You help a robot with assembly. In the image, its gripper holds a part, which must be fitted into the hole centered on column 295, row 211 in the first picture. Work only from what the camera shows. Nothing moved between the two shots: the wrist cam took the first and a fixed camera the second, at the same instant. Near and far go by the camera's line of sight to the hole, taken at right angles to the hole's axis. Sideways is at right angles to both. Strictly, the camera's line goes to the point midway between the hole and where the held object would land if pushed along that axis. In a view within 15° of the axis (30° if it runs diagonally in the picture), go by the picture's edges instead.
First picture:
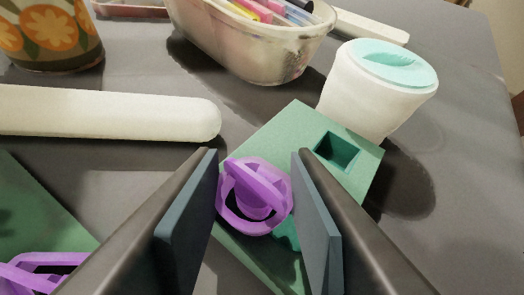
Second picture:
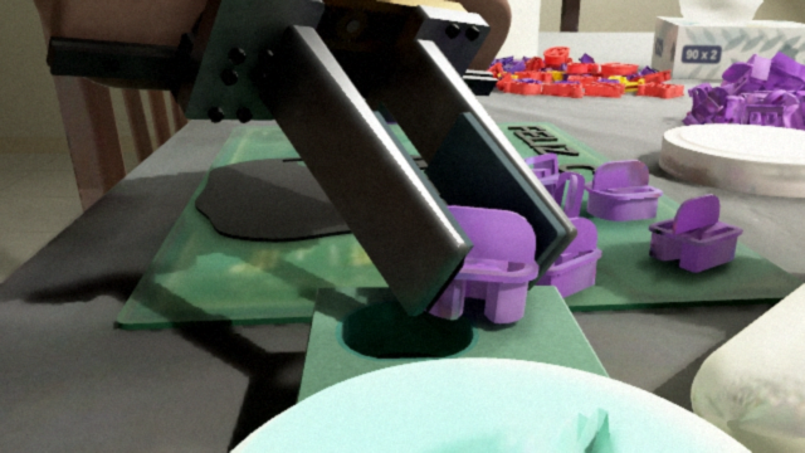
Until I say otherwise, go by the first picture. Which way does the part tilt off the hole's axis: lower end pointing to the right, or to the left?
right

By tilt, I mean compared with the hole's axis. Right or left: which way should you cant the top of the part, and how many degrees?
Right, 6 degrees

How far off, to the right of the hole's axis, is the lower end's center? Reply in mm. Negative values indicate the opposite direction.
-16.4

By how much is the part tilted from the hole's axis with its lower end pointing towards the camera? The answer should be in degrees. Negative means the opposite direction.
-4

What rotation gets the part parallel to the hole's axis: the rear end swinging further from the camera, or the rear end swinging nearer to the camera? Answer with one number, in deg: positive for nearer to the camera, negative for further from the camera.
-4
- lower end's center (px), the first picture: (254, 202)
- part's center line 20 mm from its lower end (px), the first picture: (253, 177)
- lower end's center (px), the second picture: (469, 304)
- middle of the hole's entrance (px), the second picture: (407, 329)
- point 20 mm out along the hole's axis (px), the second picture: (408, 245)
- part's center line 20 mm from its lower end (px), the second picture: (479, 222)
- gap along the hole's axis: 1.9 mm
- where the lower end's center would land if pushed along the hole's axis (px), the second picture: (469, 311)
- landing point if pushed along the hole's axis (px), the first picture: (253, 204)
